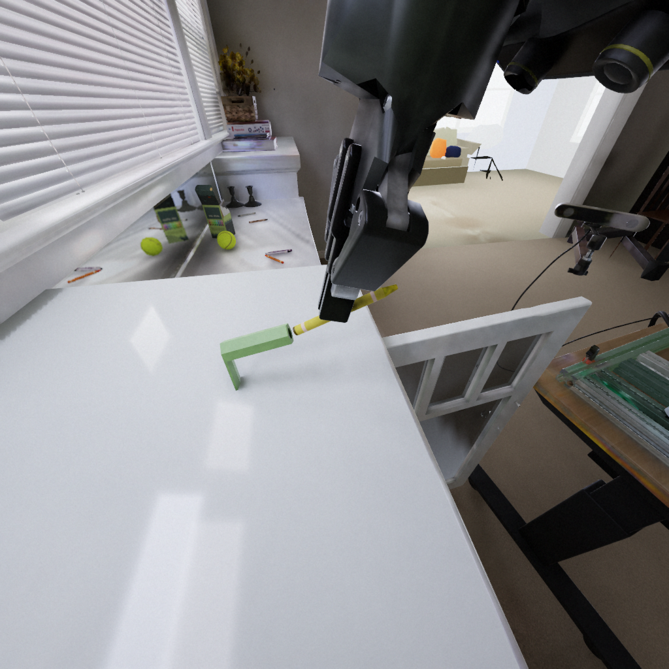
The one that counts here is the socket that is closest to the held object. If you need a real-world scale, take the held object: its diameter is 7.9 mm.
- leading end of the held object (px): (294,331)
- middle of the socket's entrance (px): (290,333)
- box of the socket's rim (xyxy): [288, 327, 291, 338]
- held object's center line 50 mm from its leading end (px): (352,306)
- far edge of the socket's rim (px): (291,332)
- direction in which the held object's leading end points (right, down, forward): [-0.90, 0.38, 0.23]
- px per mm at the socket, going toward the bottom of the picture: 1.3
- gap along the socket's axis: 4 mm
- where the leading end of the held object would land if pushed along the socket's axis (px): (289,332)
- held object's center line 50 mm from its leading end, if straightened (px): (355,314)
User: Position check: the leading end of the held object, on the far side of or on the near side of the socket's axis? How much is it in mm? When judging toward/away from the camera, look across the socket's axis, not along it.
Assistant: Unclear from this view: probably between 6 mm to the near side and 10 mm to the far side. A closer look or another angle would help.
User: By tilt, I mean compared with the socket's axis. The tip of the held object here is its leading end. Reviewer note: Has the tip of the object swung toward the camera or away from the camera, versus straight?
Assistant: The tip has swung 10° away from the camera.
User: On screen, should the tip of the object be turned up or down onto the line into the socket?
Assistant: up
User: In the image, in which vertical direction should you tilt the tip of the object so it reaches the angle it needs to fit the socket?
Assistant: Up
